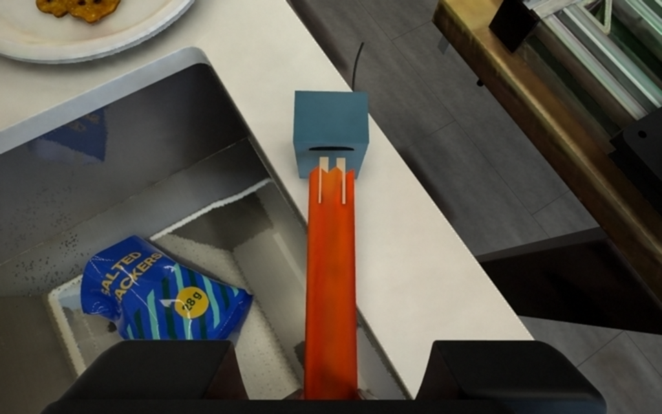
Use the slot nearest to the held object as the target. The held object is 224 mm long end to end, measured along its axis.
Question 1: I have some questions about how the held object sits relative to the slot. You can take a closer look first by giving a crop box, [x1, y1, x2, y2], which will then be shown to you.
[210, 80, 440, 310]
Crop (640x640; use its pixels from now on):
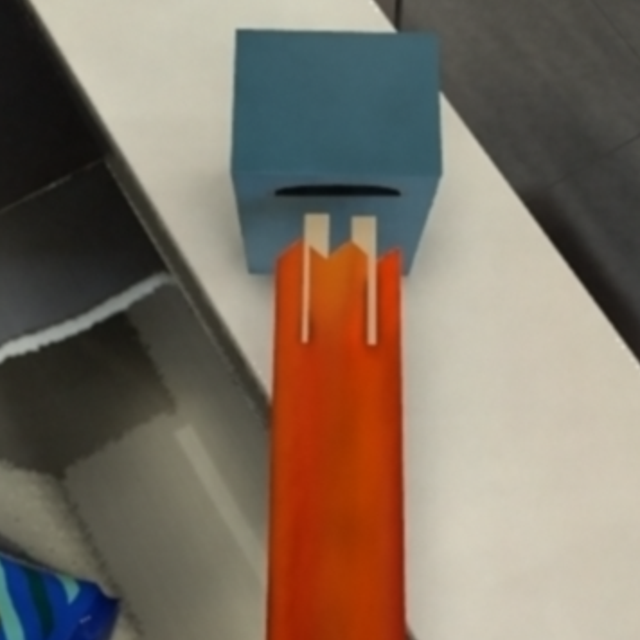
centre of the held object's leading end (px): [340, 217]
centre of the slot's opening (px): [337, 190]
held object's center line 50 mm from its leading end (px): [338, 455]
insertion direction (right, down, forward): [0.00, -0.96, 0.27]
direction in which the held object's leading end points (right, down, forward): [0.01, -0.96, 0.27]
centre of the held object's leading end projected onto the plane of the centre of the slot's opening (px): [340, 193]

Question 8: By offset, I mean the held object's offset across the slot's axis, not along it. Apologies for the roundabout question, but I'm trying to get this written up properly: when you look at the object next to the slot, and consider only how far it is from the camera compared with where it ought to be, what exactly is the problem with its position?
It's too far from the camera

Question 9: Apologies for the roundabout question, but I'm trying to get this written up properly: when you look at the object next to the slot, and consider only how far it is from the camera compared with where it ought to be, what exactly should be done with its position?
Move it closer to the camera

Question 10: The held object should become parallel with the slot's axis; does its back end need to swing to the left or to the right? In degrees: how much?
right, 1°

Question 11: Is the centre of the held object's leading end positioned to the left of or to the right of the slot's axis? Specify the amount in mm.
right, 0.6 mm
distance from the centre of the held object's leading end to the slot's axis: 1.6 mm
